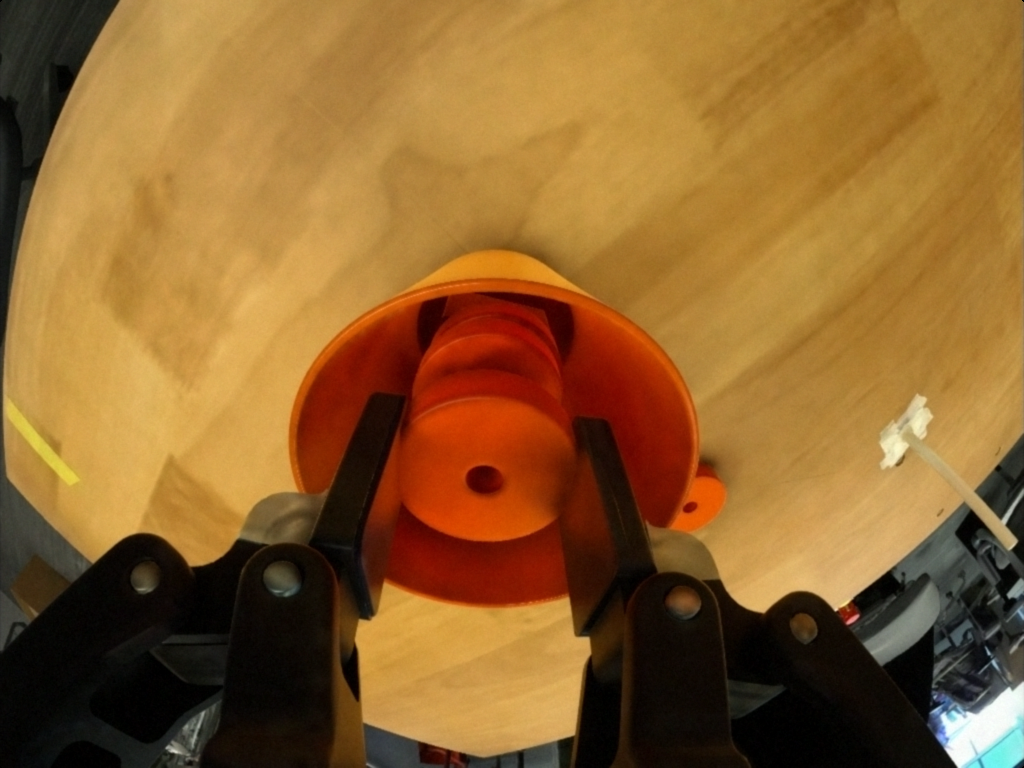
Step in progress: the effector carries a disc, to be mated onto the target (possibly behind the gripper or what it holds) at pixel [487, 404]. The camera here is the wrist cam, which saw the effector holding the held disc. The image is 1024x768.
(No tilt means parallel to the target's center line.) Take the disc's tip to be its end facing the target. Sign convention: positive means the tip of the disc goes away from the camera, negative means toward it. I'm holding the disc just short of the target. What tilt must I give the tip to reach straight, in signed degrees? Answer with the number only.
2

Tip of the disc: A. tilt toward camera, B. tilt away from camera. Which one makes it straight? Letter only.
B

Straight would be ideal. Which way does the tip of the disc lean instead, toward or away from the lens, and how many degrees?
Toward the lens, 2°
